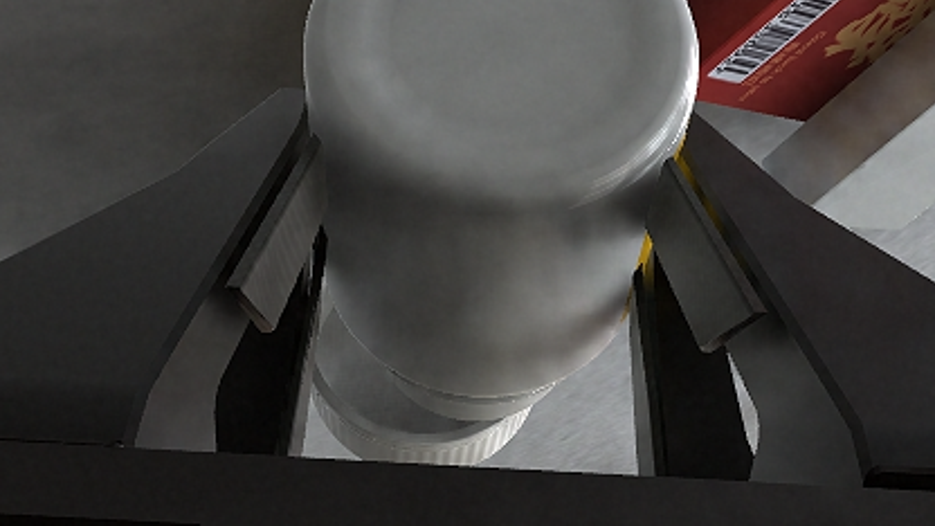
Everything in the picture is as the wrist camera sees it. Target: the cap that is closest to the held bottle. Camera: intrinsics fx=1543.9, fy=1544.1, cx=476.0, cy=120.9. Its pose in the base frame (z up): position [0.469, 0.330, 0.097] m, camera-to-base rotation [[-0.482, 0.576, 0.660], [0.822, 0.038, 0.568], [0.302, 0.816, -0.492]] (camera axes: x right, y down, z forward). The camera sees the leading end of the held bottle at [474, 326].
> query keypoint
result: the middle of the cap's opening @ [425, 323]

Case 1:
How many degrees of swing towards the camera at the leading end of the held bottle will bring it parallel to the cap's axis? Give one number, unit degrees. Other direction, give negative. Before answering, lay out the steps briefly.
If it were straight, the held bottle would be seen about 24° from end-on
It's seen about 25° from end-on
Its back end leans 25 - 24 = 1° further from the camera, so its leading end points nearer to the camera
So: -1

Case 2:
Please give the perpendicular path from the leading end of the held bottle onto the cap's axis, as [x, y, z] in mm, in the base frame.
[2.2, -4.3, -4.9]

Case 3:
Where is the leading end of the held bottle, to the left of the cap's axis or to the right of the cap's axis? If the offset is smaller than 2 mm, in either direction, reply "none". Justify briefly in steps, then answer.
Leading end at [474, 326], cap at [425, 323]
Gap along the axis ≈ 6.4 mm
Pushed straight in, it lands at [472, 347]
Its miss has a component of 48.8 px to the right
Scale that way ≈ 7.8 px/mm
Offset = 48.8 / 7.8 = 6.3 mm
So: Right

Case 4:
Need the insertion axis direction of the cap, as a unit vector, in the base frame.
[0.89, 0.46, 0.00]

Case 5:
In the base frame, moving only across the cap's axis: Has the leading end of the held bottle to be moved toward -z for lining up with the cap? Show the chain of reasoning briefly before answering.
Move to the right ≈ -6.3 mm, along [-0.43, 0.83, 0.36]
Move further from the camera ≈ 2.8 mm, along [-0.17, 0.32, -0.93]
z: -6.3 × 0.36 + 2.8 × -0.93 = -4.9 mm
So: Yes

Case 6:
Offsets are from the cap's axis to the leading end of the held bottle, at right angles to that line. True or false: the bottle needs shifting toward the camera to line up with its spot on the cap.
False

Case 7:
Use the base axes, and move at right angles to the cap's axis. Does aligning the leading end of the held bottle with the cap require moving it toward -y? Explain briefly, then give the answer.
Move to the right ≈ -6.3 mm, along [-0.43, 0.83, 0.36]
Move further from the camera ≈ 2.8 mm, along [-0.17, 0.32, -0.93]
y: -6.3 × 0.83 + 2.8 × 0.32 = -4.3 mm
So: Yes

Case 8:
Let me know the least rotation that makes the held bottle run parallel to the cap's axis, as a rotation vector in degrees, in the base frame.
[0, 1, 0]
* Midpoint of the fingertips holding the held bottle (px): [487, 162]
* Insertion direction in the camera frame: [-0.05, 0.53, 0.85]
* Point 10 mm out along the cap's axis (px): [426, 289]
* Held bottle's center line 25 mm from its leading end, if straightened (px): [485, 232]
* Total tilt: 1°
